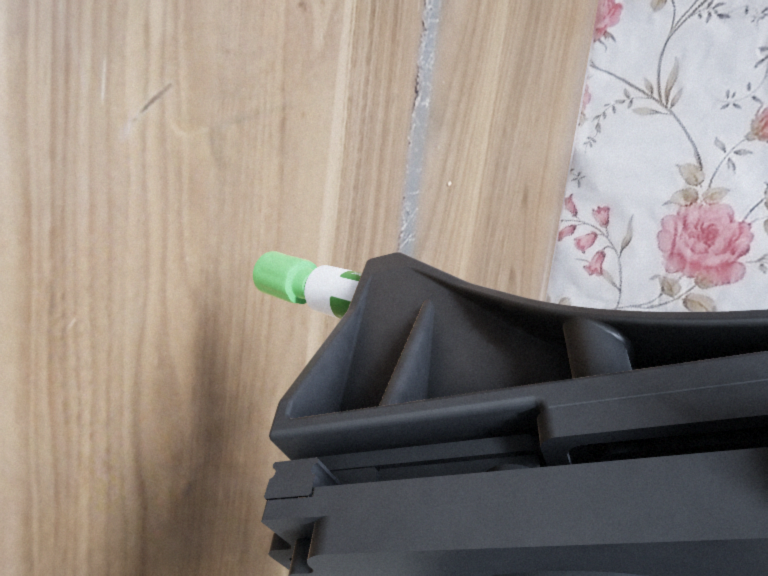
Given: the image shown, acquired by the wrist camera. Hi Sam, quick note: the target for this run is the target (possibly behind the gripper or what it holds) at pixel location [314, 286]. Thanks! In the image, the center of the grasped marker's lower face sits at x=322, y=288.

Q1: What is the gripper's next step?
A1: Move the grasped marker 3.2 mm nearer to the camera. Then slide it straight on.
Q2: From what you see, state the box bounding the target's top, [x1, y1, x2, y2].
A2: [302, 271, 326, 300]
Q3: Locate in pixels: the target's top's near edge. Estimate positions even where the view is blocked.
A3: x=303, y=282
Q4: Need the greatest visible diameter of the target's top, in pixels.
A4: 30 px
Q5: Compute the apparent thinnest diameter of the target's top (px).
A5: 22 px
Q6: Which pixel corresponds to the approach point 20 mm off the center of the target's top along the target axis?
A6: x=352, y=297
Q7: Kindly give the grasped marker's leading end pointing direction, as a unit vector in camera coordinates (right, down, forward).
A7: [-0.73, -0.17, 0.66]
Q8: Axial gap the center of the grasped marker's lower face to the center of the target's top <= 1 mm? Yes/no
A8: Yes
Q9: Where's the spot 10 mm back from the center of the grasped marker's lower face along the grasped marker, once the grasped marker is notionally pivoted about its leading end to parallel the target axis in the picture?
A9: x=340, y=293
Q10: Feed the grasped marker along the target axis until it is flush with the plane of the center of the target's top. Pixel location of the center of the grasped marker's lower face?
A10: x=321, y=288
